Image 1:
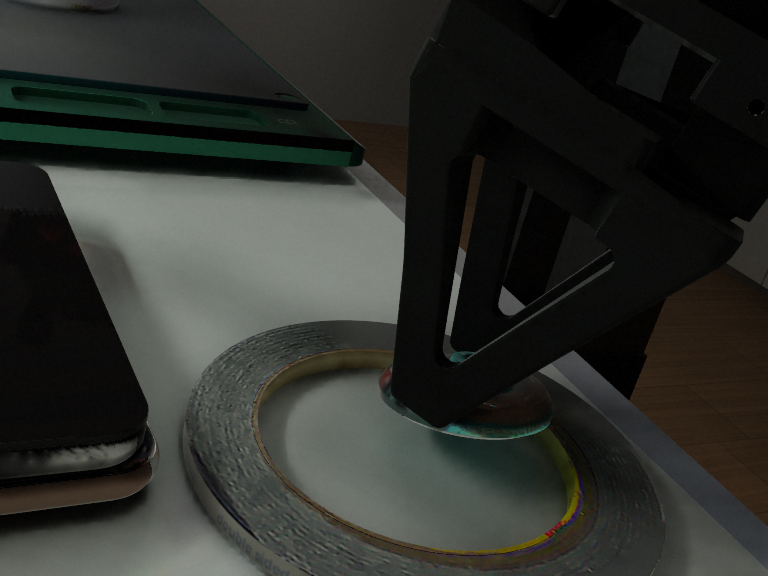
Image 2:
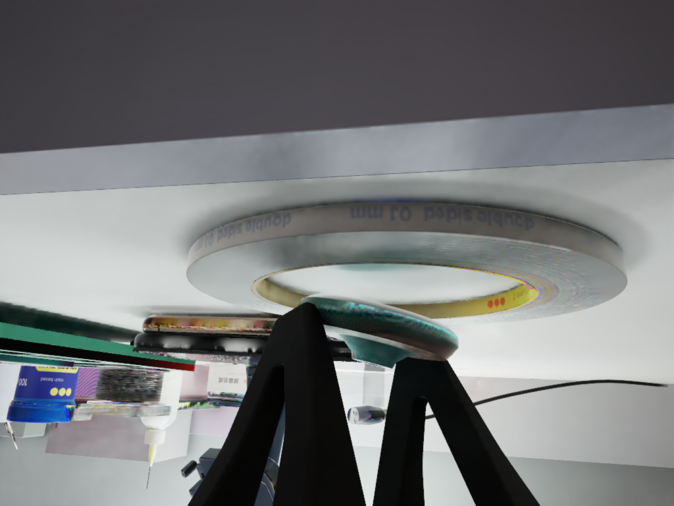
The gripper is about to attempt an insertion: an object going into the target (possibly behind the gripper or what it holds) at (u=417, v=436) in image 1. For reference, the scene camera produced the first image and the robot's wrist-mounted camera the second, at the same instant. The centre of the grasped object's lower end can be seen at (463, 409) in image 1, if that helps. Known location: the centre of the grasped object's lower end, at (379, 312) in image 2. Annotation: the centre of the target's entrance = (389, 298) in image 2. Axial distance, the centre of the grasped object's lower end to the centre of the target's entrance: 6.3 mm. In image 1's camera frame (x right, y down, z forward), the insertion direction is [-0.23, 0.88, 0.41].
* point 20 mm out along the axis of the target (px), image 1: (438, 367)
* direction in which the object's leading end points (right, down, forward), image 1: [-0.14, 0.96, 0.24]
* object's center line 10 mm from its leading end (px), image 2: (371, 349)
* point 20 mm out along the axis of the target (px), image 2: (388, 367)
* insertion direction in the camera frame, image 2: [0.05, -0.96, 0.28]
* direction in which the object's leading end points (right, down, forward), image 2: [0.25, -0.94, 0.23]
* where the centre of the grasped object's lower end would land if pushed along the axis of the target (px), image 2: (380, 290)
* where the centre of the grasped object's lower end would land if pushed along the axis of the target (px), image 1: (456, 429)
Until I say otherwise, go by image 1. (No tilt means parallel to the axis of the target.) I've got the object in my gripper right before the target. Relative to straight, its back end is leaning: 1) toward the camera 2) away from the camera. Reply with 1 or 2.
2
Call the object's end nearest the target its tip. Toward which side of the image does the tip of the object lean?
Right
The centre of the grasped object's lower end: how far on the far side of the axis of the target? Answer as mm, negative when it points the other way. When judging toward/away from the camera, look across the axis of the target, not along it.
8.3
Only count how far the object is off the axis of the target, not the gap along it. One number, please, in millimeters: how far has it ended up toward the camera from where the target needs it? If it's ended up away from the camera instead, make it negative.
-8.3 mm
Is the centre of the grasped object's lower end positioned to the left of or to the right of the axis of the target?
right
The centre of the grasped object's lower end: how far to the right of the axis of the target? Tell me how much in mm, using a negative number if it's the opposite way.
8.7
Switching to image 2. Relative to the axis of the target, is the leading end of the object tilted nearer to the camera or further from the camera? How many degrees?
nearer, 1.3 degrees
